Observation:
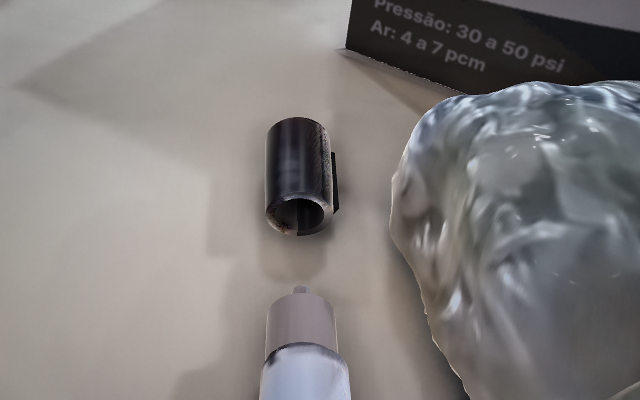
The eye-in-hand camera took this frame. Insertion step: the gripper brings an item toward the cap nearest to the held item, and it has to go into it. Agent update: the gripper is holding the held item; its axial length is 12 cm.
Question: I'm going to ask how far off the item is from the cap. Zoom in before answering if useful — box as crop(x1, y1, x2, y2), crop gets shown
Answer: crop(130, 110, 420, 400)
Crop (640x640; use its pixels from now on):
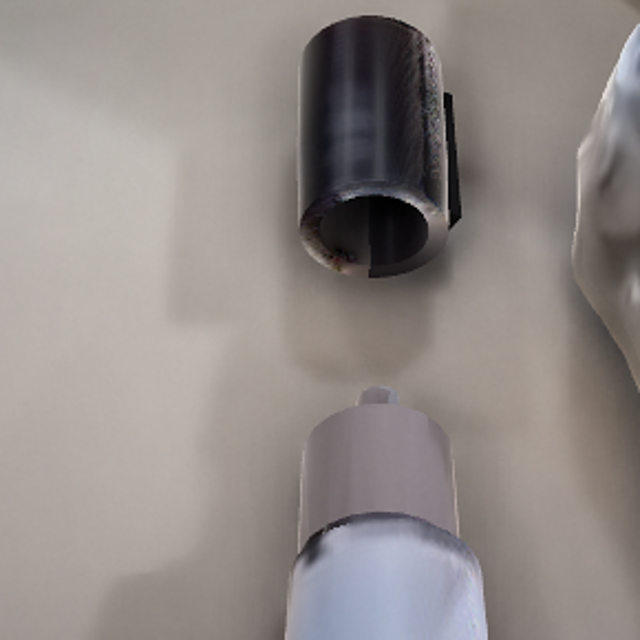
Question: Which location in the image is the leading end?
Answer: [378, 392]
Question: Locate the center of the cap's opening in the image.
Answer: [374, 232]
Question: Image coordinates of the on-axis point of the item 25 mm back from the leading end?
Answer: [380, 579]
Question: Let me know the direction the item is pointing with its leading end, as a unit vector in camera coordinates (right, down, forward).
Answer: [-0.04, -0.59, 0.80]
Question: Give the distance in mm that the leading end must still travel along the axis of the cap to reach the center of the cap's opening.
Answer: 26 mm
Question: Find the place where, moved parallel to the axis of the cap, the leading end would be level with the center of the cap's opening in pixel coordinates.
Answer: [376, 217]
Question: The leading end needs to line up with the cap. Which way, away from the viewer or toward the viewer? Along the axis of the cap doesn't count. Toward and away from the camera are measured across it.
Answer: away
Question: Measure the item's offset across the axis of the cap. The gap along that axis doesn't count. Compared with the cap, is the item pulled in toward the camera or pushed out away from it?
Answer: Pulled in
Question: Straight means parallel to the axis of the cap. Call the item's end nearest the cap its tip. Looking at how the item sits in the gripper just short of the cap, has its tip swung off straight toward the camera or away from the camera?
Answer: Its tip has swung 10.4° away from the camera.
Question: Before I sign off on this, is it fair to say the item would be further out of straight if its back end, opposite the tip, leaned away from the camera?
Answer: No
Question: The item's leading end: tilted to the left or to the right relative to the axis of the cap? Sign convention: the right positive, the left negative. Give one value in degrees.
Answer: -0.1
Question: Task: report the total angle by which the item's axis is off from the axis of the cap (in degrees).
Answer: 10.4 degrees
